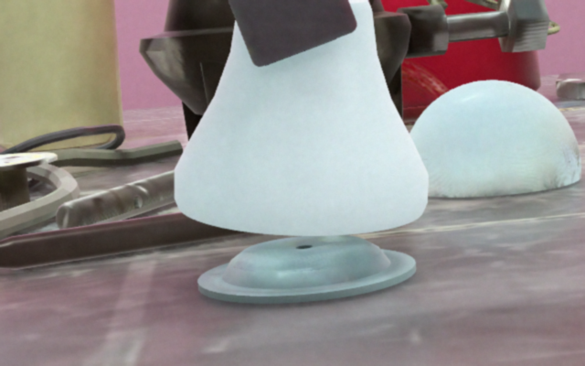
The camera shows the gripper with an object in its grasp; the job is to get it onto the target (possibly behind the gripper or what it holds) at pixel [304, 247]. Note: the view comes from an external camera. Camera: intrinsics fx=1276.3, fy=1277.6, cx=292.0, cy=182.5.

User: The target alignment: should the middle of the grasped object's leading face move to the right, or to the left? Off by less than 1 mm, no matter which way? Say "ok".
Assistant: ok

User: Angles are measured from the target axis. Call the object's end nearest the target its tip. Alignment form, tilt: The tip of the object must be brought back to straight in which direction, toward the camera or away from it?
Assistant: The tip must be brought back 4° toward the camera.

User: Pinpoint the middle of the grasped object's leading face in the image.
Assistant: [300, 205]

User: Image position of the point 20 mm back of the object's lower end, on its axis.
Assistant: [302, 119]

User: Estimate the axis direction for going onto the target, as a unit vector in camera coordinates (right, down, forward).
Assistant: [0.09, 0.99, 0.14]

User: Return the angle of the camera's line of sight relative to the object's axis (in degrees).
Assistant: 77

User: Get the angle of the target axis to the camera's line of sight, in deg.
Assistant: 79

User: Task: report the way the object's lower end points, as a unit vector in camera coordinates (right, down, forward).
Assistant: [-0.02, 0.98, 0.21]

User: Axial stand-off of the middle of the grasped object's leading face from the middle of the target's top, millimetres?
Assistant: 9.9 mm

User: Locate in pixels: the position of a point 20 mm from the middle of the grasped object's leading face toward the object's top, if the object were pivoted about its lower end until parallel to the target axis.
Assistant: [292, 118]

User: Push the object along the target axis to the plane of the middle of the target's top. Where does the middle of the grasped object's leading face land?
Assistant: [304, 247]
